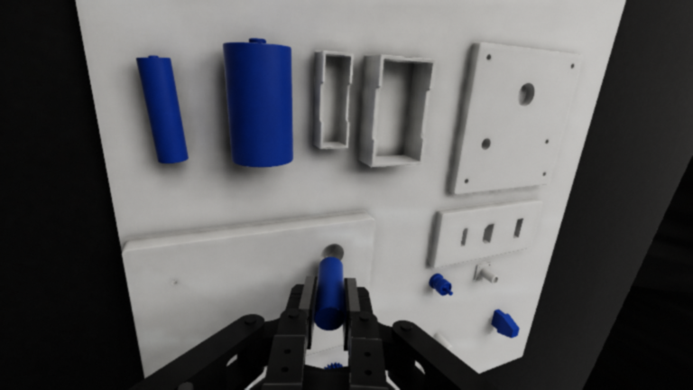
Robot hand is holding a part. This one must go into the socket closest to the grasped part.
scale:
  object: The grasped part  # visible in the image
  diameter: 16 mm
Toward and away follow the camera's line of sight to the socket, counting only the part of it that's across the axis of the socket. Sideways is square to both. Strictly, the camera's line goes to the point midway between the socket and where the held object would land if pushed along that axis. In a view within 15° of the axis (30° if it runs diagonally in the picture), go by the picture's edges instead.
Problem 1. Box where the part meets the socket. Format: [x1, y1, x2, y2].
[290, 210, 430, 350]
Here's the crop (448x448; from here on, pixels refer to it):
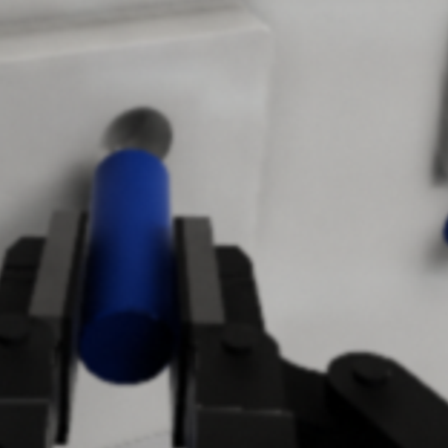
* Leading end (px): [131, 181]
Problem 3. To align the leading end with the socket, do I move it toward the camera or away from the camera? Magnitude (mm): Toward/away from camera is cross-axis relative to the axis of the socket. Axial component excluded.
0.9 mm toward
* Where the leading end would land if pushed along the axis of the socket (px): [117, 162]
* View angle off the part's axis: 33 degrees
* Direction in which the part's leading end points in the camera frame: [-0.03, -0.36, 0.93]
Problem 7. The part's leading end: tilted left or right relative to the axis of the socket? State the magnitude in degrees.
19 degrees right
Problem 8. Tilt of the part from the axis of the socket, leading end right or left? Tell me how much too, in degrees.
19 degrees right
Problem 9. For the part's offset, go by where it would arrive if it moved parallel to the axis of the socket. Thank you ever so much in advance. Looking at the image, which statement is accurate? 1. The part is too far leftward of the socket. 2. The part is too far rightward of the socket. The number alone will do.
1
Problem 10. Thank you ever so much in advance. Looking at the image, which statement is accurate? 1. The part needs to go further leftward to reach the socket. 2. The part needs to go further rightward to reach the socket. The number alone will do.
2
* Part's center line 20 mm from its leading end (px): [129, 240]
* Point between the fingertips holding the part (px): [128, 280]
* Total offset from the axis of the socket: 5.4 mm
